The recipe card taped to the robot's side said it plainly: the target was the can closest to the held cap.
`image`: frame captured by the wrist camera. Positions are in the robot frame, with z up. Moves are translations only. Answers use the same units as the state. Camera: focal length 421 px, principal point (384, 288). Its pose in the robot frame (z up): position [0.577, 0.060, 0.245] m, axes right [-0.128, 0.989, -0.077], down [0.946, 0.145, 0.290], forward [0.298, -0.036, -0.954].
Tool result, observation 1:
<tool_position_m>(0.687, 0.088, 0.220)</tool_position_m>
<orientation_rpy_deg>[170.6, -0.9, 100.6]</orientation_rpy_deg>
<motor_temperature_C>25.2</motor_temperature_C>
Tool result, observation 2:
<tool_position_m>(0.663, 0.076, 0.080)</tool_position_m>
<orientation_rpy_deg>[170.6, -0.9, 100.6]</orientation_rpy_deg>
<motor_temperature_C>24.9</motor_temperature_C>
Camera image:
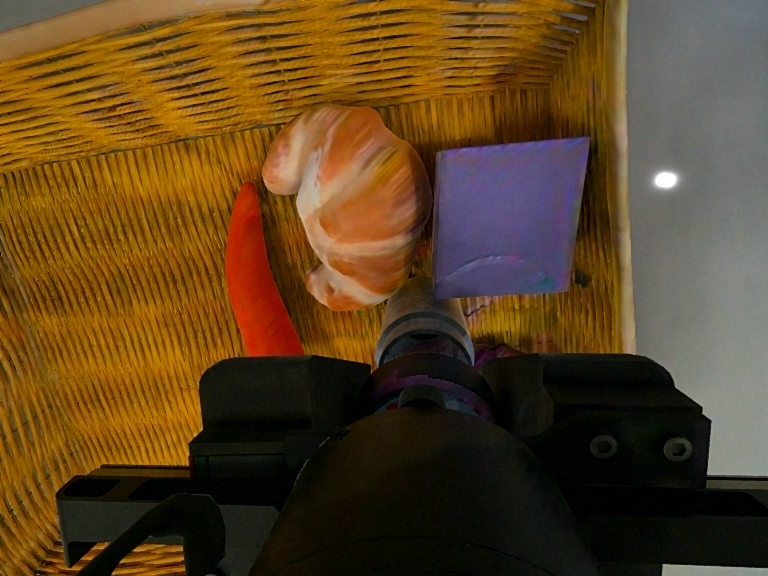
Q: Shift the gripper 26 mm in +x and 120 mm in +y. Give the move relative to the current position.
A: (0.026, 0.120, 0.000)
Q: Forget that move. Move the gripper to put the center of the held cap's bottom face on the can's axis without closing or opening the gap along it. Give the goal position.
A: (0.662, 0.076, 0.080)
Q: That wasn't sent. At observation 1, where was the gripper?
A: (0.687, 0.088, 0.220)
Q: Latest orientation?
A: [170.6, -0.9, 100.6]
